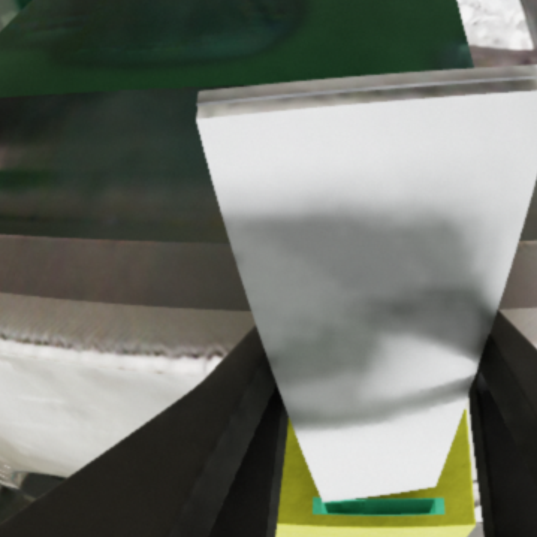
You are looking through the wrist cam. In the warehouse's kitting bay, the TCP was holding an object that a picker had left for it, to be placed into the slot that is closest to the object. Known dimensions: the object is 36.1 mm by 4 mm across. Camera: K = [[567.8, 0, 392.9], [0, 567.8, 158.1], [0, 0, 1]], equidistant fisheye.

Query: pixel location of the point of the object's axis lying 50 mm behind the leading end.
(378, 442)
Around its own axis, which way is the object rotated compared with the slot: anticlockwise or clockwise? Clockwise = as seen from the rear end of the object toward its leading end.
anticlockwise
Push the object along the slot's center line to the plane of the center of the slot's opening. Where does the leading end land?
(378, 496)
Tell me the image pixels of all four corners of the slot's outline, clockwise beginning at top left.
(322, 498), (435, 499), (435, 513), (321, 513)
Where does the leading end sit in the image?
(378, 489)
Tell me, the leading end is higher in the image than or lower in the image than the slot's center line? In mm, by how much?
higher, 3.9 mm
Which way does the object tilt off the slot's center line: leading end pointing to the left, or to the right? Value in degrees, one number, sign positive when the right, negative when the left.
-0.2
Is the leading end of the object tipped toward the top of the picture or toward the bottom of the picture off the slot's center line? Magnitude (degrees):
up, 1.4°
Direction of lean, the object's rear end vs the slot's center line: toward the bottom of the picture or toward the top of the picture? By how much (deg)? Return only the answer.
down, 1.4°
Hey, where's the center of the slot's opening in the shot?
(378, 507)
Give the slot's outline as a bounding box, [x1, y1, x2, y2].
[321, 498, 435, 513]
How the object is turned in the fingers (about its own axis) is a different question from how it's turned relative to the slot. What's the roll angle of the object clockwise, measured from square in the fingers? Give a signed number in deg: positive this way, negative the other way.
-8.6
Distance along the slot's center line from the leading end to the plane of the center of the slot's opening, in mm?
Unclear from nearly end-on: roughly 4 to 25 mm. A side view would help.
